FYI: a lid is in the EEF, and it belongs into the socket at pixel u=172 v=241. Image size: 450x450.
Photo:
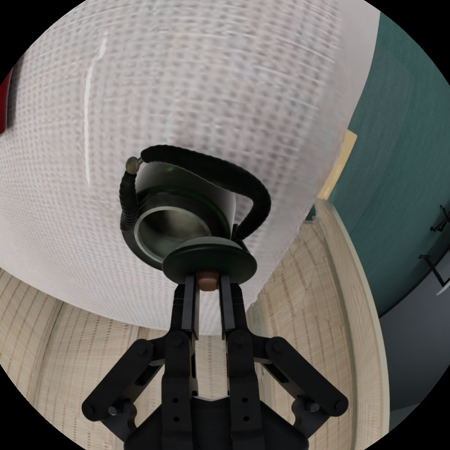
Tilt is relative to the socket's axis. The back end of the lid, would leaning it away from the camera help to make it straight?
No

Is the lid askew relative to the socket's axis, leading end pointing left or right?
Left

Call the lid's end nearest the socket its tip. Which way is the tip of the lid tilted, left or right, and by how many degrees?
Left, 4 degrees
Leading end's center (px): [209, 256]
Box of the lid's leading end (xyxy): [174, 235, 243, 271]
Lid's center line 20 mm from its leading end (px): [209, 283]
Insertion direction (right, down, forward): [-0.03, -0.62, 0.78]
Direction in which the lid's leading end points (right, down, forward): [-0.05, -0.76, 0.65]
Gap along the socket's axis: 11.5 mm
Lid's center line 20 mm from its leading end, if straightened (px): [208, 280]
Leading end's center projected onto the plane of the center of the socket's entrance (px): [209, 244]
